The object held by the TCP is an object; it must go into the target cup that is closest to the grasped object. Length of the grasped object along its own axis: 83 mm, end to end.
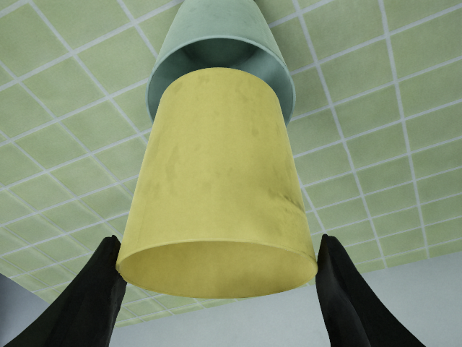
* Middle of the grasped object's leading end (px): (219, 106)
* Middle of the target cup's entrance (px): (221, 106)
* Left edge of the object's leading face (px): (163, 105)
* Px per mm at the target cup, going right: 2.0
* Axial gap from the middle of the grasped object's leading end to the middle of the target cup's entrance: 7.2 mm
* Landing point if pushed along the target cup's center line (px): (219, 97)
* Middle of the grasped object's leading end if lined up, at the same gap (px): (221, 114)
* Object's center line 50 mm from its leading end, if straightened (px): (220, 182)
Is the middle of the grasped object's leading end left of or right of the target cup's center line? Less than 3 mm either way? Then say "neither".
neither
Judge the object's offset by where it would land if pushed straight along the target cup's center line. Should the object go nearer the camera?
No
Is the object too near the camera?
Yes
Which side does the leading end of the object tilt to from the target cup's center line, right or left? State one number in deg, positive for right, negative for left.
1
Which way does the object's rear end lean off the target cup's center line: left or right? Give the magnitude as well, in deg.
Left, 1 degree
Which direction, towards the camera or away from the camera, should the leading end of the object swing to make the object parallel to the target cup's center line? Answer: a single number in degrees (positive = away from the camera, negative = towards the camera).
14
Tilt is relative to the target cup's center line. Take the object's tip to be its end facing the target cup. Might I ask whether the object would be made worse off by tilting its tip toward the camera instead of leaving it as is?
Yes
